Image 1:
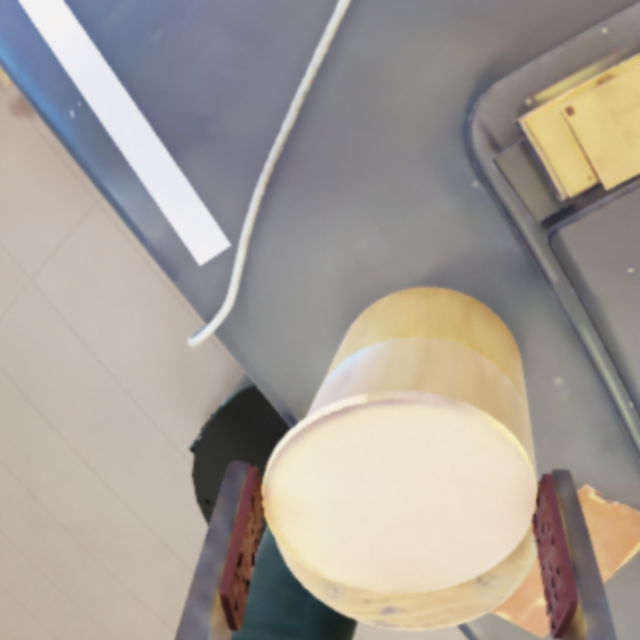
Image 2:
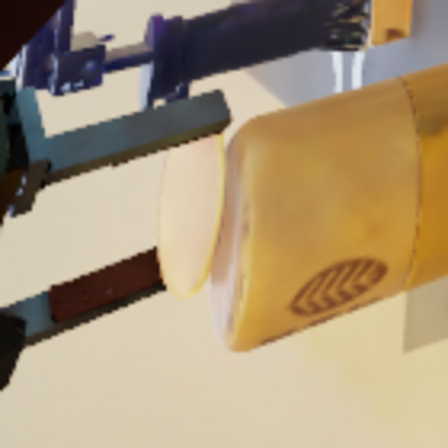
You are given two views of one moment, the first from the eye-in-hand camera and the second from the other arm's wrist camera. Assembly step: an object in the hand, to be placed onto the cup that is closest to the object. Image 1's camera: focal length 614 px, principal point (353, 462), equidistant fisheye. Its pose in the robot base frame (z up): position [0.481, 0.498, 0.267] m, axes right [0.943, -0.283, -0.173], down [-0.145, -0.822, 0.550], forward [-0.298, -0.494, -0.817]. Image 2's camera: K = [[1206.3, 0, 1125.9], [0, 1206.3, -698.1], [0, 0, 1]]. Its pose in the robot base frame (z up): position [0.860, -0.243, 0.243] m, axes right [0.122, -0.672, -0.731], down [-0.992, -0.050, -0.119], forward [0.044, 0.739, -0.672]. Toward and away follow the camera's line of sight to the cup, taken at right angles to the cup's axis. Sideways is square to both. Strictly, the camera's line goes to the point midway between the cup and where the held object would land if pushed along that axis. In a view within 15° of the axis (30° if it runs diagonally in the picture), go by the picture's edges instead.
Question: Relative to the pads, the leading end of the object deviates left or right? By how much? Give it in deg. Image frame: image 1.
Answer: Unclear from this view: probably between 24 deg left and 9 deg right. A closer look or another angle would help.

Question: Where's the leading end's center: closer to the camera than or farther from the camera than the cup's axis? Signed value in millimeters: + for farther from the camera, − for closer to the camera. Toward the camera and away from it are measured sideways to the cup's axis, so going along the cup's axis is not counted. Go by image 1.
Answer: -24.9

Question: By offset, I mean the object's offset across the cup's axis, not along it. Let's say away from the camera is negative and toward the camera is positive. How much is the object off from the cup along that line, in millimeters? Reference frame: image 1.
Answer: +24.9 mm

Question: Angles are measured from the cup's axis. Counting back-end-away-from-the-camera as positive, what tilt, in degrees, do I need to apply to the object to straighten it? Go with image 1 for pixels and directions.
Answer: -6 degrees
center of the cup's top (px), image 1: (400, 551)
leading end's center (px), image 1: (399, 503)
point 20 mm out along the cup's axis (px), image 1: (392, 599)
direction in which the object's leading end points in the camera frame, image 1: [0.05, -0.65, 0.75]
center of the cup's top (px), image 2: (224, 238)
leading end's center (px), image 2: (195, 196)
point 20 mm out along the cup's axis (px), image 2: (165, 257)
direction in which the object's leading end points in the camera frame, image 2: [0.61, 0.19, 0.77]
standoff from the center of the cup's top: 8.8 mm
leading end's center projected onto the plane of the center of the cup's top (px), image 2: (219, 189)
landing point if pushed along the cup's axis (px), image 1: (402, 484)
